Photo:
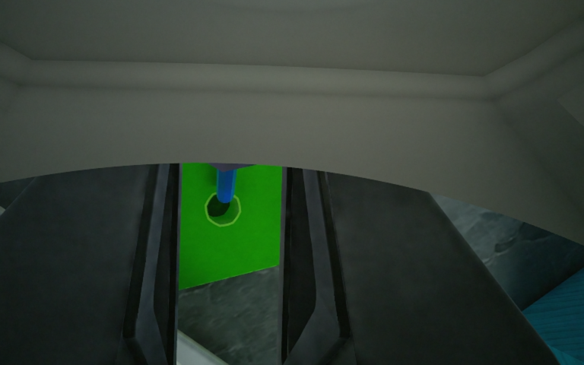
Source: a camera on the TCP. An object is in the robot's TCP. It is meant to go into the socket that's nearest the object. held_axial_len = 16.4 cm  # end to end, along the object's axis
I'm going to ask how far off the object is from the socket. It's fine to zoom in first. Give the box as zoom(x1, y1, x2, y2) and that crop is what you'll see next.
zoom(170, 150, 270, 250)
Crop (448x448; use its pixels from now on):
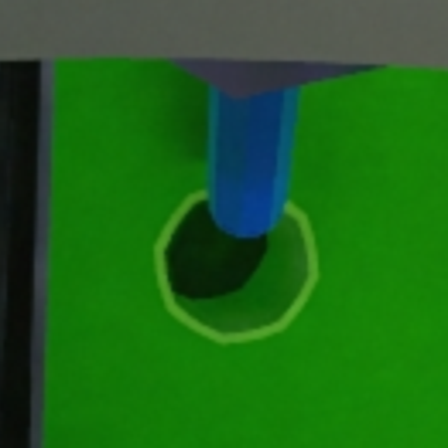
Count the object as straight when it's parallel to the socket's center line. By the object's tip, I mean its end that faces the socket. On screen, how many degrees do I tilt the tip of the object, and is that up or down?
22°, up
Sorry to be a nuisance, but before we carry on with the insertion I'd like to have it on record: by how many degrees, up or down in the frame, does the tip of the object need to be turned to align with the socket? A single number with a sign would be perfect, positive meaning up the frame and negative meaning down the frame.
+22°
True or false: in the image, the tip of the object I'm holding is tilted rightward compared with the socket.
True
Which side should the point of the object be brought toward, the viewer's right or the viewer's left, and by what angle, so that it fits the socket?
The viewer's left, 5°
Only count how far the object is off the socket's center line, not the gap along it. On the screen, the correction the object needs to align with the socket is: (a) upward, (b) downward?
(b) downward
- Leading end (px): [245, 210]
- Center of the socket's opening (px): [237, 262]
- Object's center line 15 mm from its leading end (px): [250, 136]
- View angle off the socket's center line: 9 deg
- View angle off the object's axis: 18 deg
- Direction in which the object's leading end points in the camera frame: [-0.13, 0.33, 0.94]
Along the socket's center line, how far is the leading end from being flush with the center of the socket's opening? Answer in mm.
Can't tell exactly from nearly end-on: about 1 to 20 mm. A look from the side would settle it.
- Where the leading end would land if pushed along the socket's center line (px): [238, 206]
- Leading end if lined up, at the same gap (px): [244, 268]
